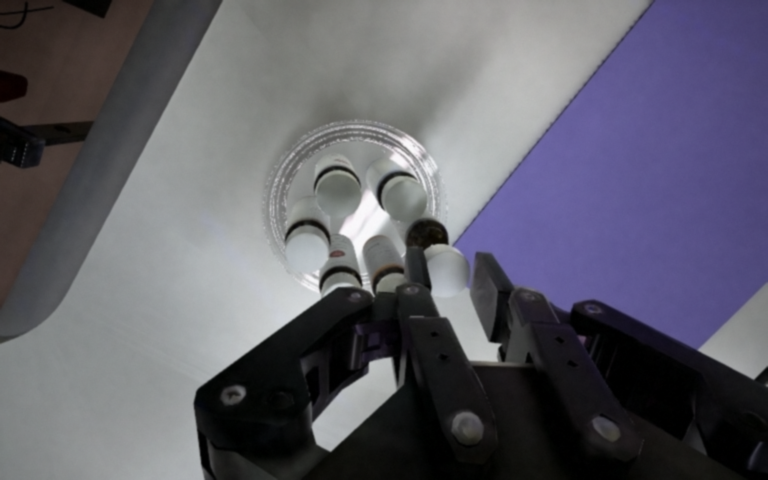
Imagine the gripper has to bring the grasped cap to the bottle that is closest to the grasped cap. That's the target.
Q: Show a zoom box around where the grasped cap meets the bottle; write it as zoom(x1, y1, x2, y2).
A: zoom(360, 210, 460, 310)
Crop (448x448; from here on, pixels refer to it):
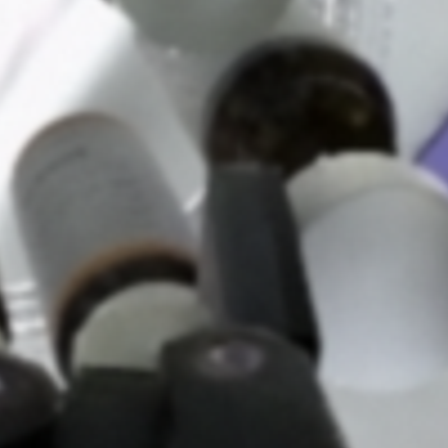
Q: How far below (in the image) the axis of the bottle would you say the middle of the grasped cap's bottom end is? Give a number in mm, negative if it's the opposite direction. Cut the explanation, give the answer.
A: -0.6
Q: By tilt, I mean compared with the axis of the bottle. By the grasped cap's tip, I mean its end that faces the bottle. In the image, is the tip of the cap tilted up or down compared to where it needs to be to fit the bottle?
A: down
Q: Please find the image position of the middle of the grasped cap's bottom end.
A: (355, 248)
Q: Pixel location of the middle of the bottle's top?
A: (323, 164)
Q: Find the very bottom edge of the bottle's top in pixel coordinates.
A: (320, 236)
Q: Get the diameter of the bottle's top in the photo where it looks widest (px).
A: 155 px
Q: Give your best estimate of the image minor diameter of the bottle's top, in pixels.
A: 139 px
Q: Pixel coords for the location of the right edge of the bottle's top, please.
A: (398, 160)
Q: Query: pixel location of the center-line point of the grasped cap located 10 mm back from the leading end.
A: (380, 278)
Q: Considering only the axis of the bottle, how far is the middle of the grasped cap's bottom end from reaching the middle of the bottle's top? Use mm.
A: 27.0 mm
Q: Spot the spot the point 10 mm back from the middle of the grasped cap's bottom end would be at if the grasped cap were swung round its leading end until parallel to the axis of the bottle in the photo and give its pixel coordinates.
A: (384, 287)
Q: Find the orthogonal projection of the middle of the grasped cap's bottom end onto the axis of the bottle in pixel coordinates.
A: (393, 251)
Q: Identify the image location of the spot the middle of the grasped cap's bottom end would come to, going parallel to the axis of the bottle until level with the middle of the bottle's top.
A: (290, 160)
